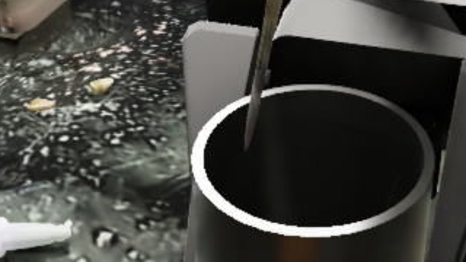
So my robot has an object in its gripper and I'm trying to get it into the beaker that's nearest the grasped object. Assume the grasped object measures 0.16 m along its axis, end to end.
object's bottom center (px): [245, 151]
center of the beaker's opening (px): [315, 149]
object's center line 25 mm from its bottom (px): [269, 23]
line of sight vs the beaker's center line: 52 deg
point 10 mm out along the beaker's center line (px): [317, 106]

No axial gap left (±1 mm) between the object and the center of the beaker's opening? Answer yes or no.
yes
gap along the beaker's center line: 0.5 mm
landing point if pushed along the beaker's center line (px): [245, 153]

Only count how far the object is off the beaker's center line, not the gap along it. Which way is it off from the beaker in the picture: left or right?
Left

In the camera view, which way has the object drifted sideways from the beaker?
To the left

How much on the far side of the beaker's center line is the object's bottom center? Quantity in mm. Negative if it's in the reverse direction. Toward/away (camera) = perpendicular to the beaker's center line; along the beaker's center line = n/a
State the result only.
-0.9

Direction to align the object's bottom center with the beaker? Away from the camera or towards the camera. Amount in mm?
away, 0.9 mm

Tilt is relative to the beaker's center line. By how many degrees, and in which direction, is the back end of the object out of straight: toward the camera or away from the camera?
17°, away from the camera
